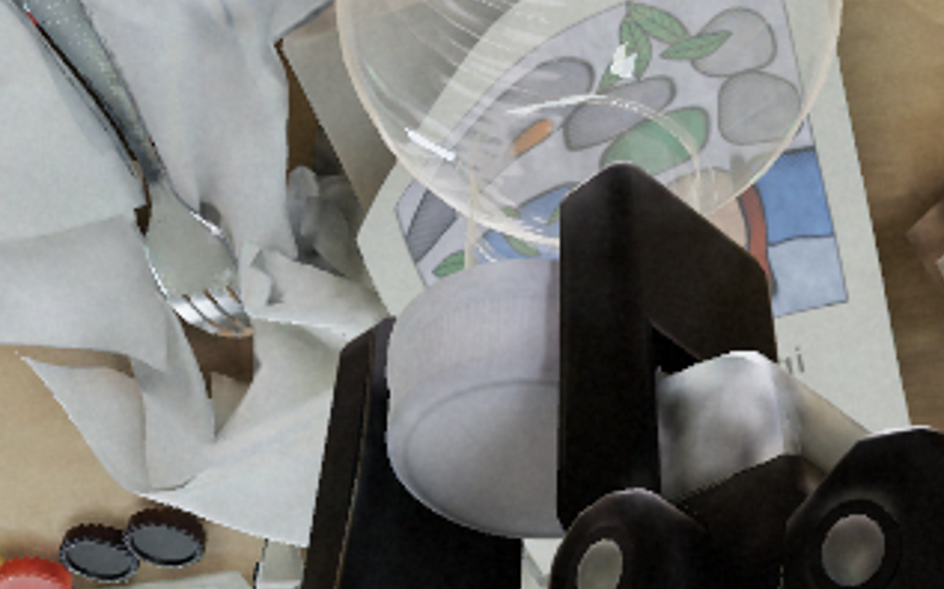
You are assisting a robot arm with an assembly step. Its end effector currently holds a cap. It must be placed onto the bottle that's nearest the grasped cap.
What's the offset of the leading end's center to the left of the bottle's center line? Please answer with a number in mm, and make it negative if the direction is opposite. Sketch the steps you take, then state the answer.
Leading end at x=535, y=358, bottle at x=583, y=205
Gap along the axis ≈ 18.7 mm
Pushed straight on, it lands at x=541, y=222
Its miss has a component of 41.2 px to the left
Scale that way ≈ 9.52 px/mm
Offset = 41.2 / 9.52 = 4.3 mm
Answer: 4.3
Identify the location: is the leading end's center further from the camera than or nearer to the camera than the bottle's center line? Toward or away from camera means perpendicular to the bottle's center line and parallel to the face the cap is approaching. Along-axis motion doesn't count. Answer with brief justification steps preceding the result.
Leading end at x=535, y=358, bottle at x=583, y=205
Gap along the axis ≈ 18.7 mm
Pushed straight on, it lands at x=541, y=222
Its miss has a component of 18.2 px further from the camera
Scale that way ≈ 6.81 px/mm
Offset = 18.2 / 6.81 = 2.7 mm
Answer: further
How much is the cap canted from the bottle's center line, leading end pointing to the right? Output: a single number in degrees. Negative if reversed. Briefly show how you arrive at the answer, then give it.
Leading end at x=535, y=358
10 mm back along its center line: x=534, y=444
If it were straight, that would be at x=532, y=443
The difference has a component of 1.9 px to the right
At about 11.08 px/mm, that's 1.9 / 11.08 = 0.2 mm
Its back end leans asin(0.2 / 10) = 1° that way, so its leading end points to the left
Answer: -1
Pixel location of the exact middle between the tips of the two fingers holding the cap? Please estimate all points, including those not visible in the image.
x=539, y=299
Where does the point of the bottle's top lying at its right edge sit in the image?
x=717, y=209
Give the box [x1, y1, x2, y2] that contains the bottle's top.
[452, 104, 716, 294]
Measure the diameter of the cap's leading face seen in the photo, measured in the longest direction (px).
296 px
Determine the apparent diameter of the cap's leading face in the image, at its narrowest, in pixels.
189 px
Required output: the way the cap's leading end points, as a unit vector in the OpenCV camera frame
[0.08, -0.66, 0.75]
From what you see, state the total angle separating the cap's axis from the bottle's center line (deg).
1°
